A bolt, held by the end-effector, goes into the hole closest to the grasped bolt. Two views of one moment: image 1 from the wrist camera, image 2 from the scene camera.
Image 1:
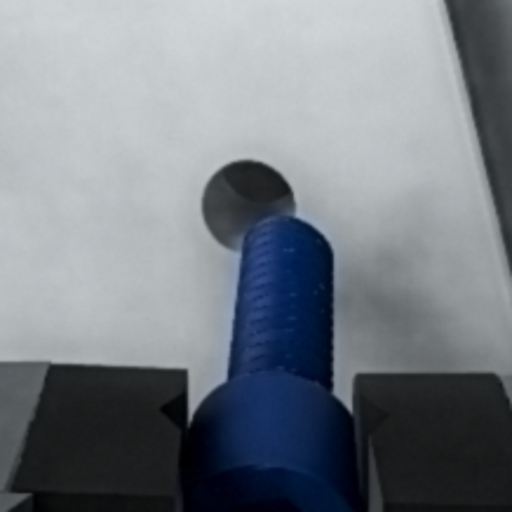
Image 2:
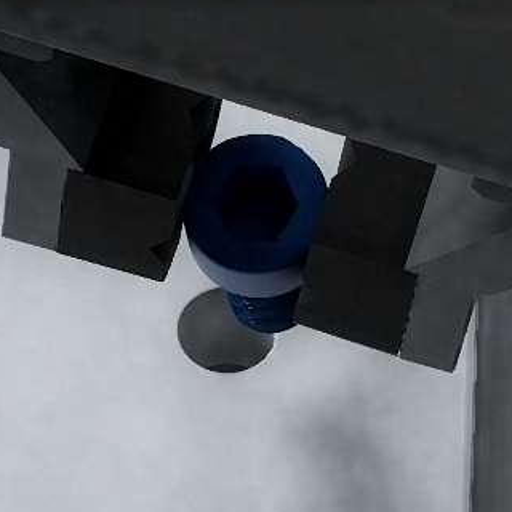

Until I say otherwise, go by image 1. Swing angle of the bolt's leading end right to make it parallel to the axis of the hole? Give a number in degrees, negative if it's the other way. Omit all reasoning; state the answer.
4
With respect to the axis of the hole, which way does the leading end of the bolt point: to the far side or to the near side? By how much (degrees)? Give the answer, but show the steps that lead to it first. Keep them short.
If it were straight, the bolt would be seen about 23° from end-on
It's seen about 38° from end-on
Its rear end leans 38 - 23 = 15° to the far side, so its leading end points to the near side
Answer: near side, 15°
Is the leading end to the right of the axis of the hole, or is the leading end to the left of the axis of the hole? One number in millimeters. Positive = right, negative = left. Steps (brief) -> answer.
Leading end at (287, 252), hole at (249, 208)
Gap along the axis ≈ 9.2 mm
Pushed straight in, it lands at (293, 213)
Its miss has a component of 44.3 px right
Scale that way ≈ 10.47 px/mm
Offset = 44.3 / 10.47 = 4.2 mm
Answer: 4.2
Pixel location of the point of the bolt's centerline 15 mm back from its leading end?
(279, 384)
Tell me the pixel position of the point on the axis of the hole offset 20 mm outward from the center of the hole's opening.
(225, 301)
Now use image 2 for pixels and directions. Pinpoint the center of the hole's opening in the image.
(227, 329)
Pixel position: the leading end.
(271, 291)
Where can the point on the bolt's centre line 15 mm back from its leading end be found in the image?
(263, 245)
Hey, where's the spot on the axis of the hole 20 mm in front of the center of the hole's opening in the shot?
(227, 214)
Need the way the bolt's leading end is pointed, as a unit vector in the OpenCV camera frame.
[0.03, 0.24, 0.97]
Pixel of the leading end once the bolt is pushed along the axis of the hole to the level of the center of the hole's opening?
(270, 342)
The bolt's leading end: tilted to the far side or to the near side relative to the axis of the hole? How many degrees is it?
far side, 16°
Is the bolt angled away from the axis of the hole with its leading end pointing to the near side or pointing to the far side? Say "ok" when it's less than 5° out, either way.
far side
